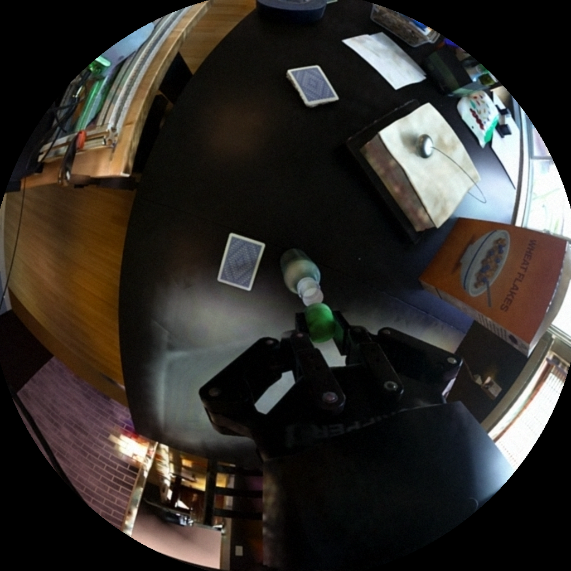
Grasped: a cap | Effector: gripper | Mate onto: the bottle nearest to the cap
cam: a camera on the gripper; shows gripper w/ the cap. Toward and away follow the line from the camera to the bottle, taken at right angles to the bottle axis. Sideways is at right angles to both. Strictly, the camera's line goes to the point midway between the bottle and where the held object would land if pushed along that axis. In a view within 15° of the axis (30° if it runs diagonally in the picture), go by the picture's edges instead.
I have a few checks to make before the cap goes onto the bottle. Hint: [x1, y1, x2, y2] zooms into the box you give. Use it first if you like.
[260, 260, 360, 360]
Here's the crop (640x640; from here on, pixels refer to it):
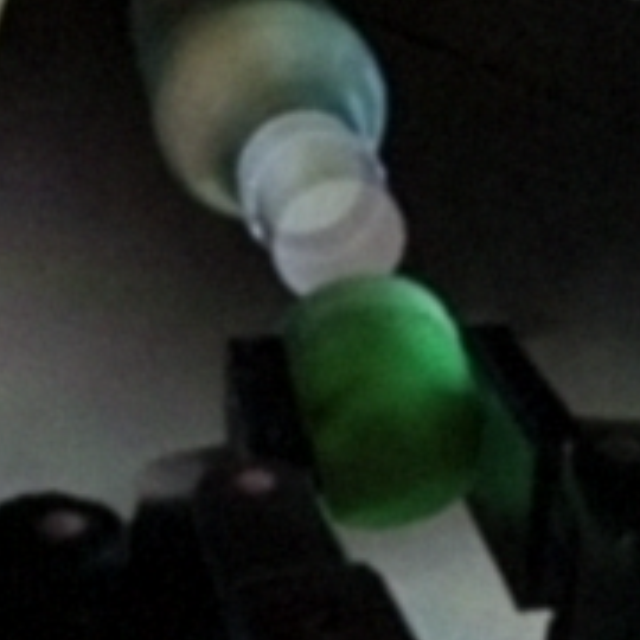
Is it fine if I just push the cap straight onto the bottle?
Not yet. Swing the cap's tail end 5.2° right and 6.5° to the near side, pivoting on its leading end. Shift the cap 4 mm right and 1 mm to the near side. Then guide it straight on.
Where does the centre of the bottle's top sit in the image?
(339, 242)
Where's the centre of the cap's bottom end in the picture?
(360, 351)
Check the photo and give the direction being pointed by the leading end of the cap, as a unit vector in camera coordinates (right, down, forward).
[-0.05, -0.46, 0.89]
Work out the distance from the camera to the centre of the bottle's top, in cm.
20.1 cm
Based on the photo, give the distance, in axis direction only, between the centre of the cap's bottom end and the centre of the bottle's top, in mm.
30 mm
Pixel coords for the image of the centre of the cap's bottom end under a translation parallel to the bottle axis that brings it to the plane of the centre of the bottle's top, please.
(318, 260)
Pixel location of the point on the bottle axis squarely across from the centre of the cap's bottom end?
(384, 330)
